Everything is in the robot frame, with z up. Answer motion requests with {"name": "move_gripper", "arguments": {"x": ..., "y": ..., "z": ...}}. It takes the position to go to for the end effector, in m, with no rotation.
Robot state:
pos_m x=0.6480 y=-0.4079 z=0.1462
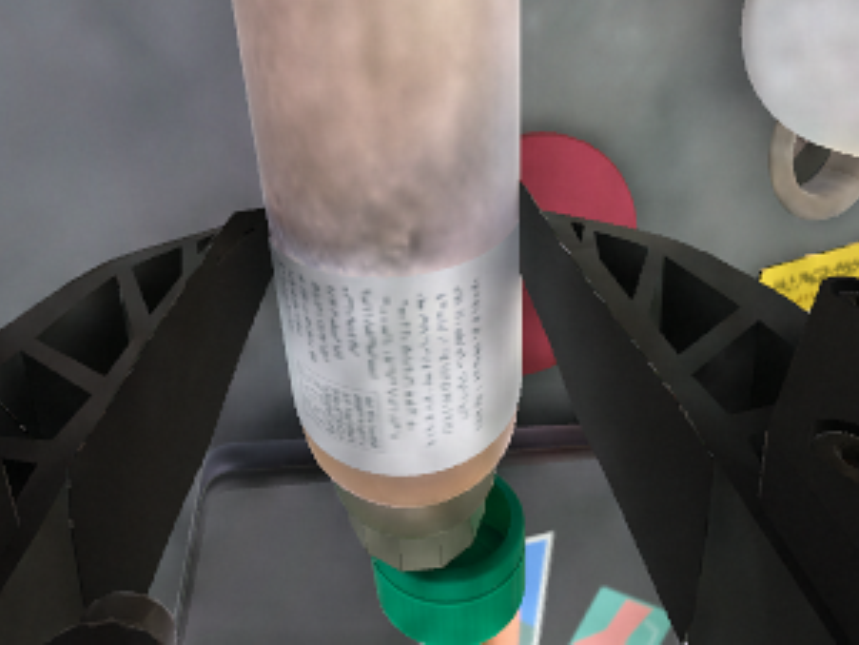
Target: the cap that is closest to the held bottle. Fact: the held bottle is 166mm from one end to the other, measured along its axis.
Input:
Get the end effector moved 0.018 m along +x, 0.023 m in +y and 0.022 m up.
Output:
{"name": "move_gripper", "arguments": {"x": 0.6660, "y": -0.3849, "z": 0.1682}}
